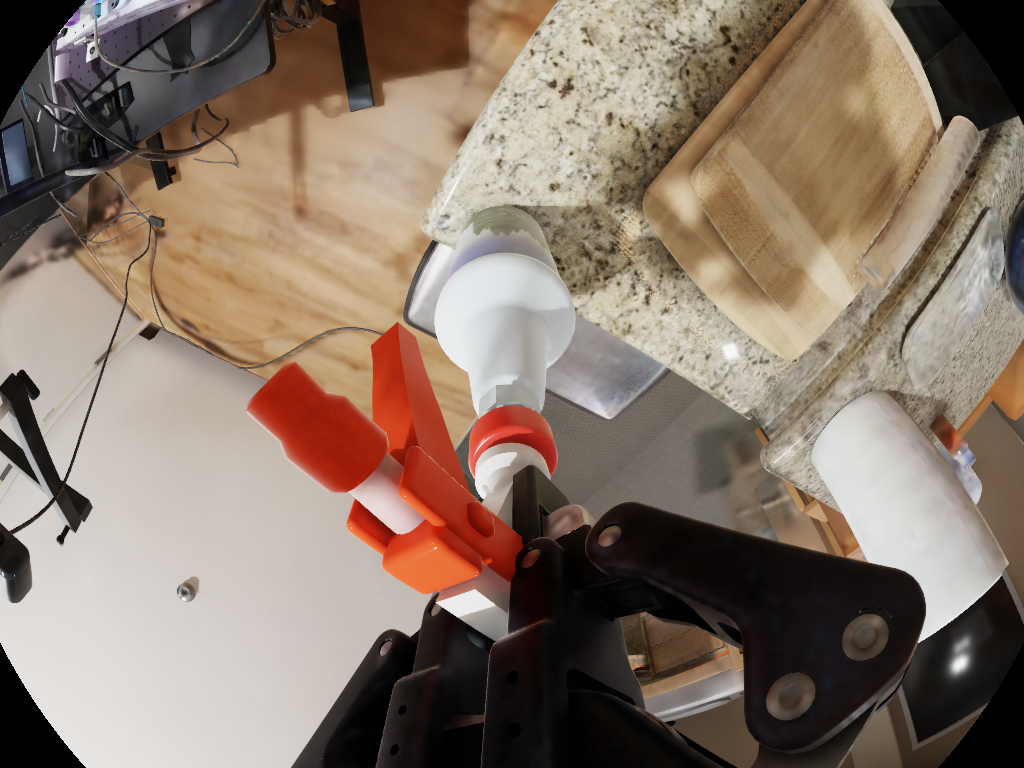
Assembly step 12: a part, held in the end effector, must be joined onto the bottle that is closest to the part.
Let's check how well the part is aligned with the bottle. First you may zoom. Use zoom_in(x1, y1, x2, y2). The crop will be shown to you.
zoom_in(440, 360, 600, 520)
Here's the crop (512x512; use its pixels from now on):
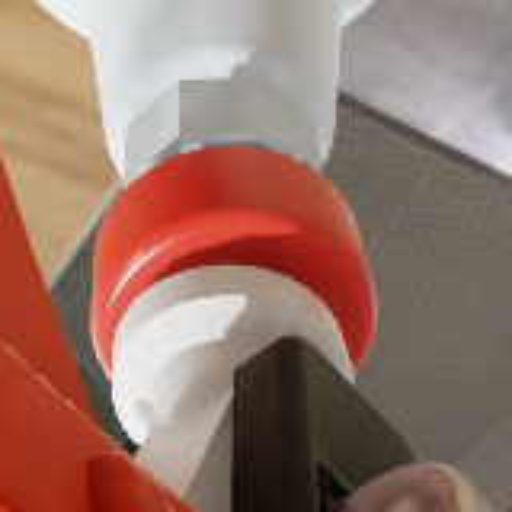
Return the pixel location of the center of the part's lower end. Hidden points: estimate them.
[227, 262]
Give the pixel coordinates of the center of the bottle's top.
[224, 208]
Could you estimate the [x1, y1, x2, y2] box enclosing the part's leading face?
[93, 145, 359, 365]
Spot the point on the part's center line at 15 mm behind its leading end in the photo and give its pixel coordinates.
[236, 336]
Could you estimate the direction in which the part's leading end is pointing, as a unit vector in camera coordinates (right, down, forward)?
[-0.07, -0.44, 0.90]
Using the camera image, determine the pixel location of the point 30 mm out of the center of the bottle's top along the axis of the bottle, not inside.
[233, 387]
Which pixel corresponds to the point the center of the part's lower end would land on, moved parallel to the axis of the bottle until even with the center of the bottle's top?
[224, 197]
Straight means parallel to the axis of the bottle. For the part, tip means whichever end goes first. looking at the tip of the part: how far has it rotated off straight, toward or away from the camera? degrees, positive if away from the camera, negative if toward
+11.4°
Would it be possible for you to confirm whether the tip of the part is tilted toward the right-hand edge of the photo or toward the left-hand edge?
It is tilted toward the left-hand edge.
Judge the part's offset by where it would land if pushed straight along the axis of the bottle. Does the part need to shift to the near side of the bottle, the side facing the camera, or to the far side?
far
